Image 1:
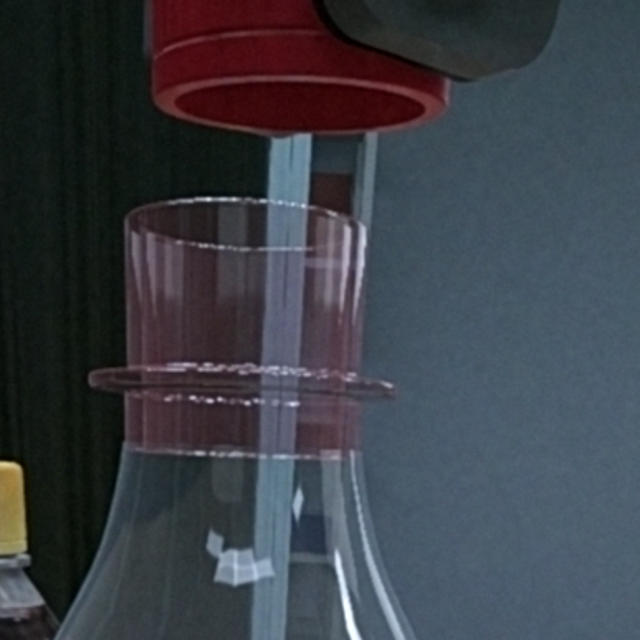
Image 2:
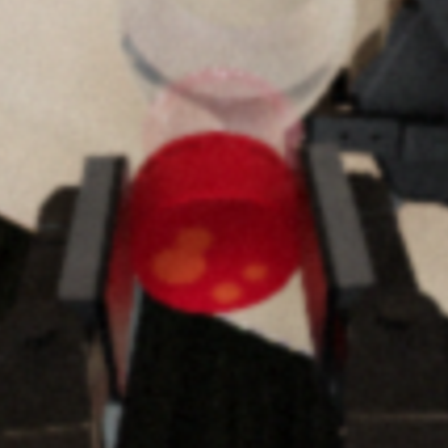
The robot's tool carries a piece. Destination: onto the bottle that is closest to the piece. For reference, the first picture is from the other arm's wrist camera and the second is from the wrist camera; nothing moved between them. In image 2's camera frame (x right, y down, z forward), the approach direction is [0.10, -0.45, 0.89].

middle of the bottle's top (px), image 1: [247, 225]
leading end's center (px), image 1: [299, 108]
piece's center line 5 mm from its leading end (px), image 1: [301, 45]
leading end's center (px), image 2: [213, 196]
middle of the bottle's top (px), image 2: [218, 183]
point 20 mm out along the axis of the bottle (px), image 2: [213, 255]
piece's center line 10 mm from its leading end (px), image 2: [215, 236]
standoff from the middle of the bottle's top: 10.8 mm
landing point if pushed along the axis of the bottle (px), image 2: [216, 159]
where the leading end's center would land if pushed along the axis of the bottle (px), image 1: [293, 234]
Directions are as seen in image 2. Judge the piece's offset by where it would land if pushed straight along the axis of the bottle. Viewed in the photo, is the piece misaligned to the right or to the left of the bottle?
Left
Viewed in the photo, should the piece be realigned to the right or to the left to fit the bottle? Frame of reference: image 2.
Right
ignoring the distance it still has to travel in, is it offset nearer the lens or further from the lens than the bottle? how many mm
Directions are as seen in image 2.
nearer the lens, 5.6 mm
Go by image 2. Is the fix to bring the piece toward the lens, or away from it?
Away from the lens, 5.6 mm.
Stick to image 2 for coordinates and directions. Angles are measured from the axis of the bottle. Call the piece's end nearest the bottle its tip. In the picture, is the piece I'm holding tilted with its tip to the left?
Yes
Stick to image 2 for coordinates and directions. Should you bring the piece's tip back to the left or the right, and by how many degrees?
The right, 5°
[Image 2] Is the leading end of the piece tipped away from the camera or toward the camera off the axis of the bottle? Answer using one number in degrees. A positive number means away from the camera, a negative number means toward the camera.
-4
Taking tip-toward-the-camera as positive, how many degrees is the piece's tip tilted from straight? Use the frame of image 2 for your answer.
4 degrees
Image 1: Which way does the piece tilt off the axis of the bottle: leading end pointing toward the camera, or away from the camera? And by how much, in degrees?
6° away
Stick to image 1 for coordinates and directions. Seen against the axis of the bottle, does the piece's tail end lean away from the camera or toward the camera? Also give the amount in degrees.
6° toward
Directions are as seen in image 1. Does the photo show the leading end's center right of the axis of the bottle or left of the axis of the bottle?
right
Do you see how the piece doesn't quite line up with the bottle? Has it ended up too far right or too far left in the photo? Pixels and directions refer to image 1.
It's ended up too far right.
